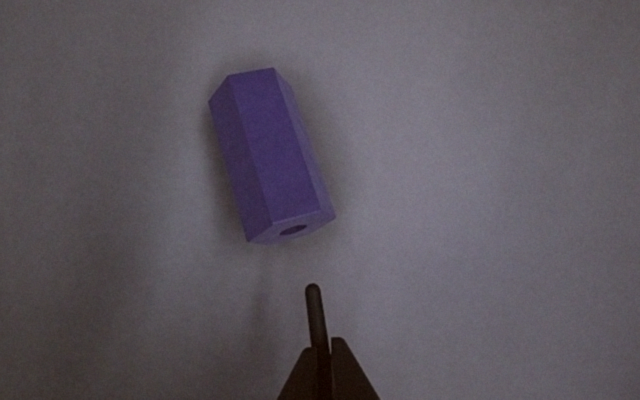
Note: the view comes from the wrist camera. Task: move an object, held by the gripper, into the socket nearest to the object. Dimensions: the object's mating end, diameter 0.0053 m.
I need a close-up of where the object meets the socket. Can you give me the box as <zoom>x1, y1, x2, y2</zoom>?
<zoom>200, 150, 410, 360</zoom>
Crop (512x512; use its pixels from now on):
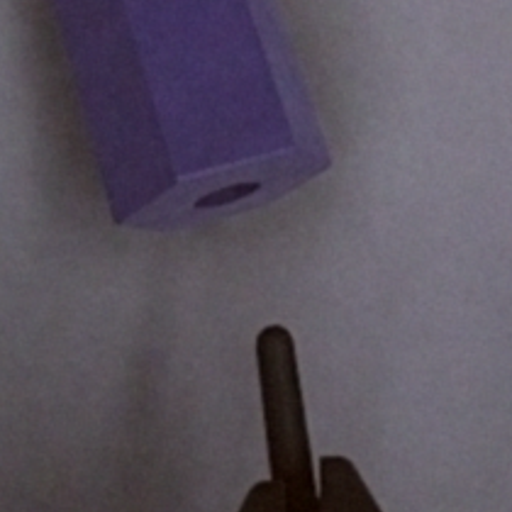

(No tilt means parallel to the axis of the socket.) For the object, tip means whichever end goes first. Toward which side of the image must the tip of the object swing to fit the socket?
Left

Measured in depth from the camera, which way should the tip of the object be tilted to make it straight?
Away from the camera

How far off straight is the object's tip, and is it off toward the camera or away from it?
22.0°, toward the camera

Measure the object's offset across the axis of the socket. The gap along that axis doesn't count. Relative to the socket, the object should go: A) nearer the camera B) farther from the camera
B

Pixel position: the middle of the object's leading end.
(272, 326)

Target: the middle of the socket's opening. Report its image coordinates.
(227, 195)

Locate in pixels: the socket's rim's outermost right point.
(261, 184)

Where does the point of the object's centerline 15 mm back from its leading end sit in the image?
(290, 462)

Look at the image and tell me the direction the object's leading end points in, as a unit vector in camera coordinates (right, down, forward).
[-0.13, -0.99, -0.09]

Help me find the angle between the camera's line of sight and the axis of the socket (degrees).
77.0°

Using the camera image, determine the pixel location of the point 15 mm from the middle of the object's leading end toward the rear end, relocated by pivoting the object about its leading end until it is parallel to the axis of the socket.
(317, 469)

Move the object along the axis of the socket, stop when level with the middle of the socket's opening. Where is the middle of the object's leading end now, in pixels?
(225, 179)
